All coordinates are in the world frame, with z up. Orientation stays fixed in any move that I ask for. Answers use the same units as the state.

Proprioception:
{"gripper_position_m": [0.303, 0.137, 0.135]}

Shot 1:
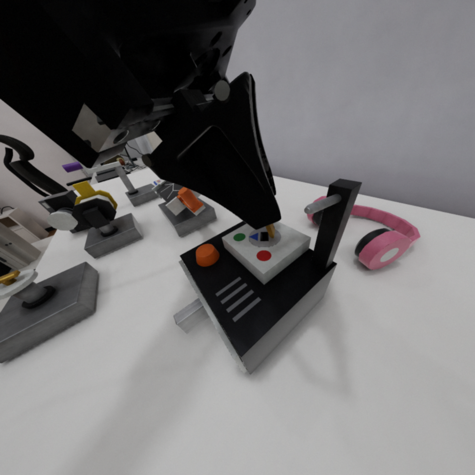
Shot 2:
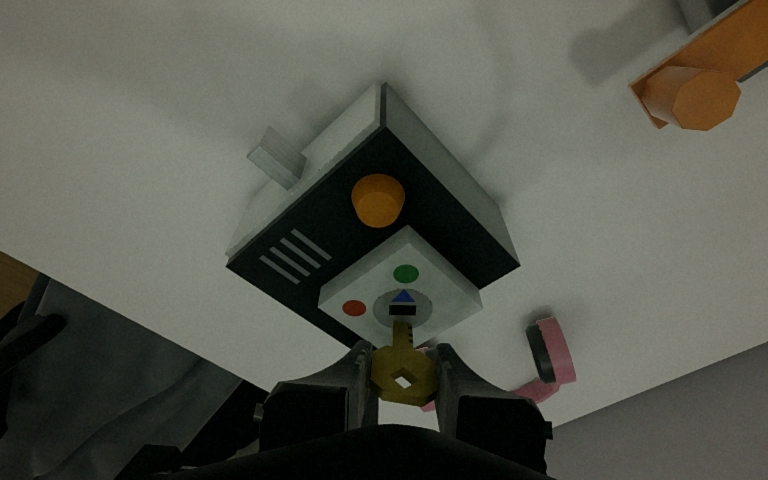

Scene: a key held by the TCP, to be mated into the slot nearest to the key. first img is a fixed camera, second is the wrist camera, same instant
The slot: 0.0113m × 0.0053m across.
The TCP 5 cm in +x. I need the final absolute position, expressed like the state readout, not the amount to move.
[0.353, 0.137, 0.135]
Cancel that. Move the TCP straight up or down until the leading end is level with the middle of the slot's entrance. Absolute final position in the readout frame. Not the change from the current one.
[0.303, 0.137, 0.134]
